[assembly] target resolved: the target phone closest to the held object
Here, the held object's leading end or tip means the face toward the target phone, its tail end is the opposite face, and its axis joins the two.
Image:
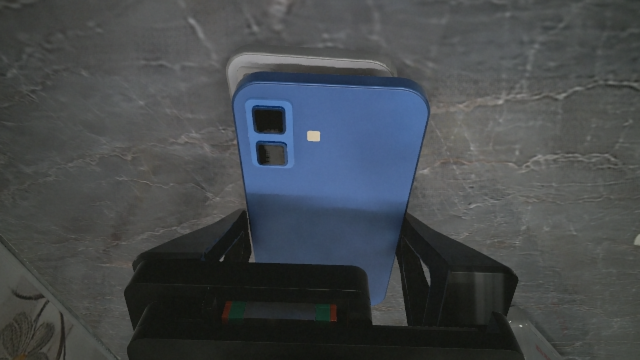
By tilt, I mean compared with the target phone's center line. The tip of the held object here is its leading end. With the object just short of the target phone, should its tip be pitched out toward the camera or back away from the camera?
Out toward the camera
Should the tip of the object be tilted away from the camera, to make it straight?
No
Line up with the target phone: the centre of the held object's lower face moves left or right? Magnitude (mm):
Left, 9.1 mm
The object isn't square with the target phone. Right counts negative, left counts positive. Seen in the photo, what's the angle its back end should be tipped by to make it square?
3°
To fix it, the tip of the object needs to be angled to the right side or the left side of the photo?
It needs to be angled to the right side.
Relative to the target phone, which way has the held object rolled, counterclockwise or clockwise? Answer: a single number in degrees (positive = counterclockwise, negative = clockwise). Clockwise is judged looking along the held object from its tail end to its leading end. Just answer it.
-1
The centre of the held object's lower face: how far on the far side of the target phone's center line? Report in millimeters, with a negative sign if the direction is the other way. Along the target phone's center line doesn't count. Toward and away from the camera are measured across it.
-7.1
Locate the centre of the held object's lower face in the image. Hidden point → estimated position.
(325, 211)
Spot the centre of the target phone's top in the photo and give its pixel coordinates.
(312, 181)
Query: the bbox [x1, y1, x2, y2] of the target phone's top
[219, 49, 402, 264]
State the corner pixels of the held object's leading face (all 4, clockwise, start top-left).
(230, 68), (434, 77), (382, 297), (262, 290)
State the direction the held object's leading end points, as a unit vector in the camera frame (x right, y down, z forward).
[0.05, -0.70, 0.71]
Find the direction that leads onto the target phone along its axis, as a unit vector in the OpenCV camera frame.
[0.12, -0.74, 0.67]
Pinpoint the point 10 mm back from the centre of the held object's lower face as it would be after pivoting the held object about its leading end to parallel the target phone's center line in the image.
(323, 228)
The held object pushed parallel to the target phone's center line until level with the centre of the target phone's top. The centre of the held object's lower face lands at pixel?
(331, 175)
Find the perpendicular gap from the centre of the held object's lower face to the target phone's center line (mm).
11.5 mm
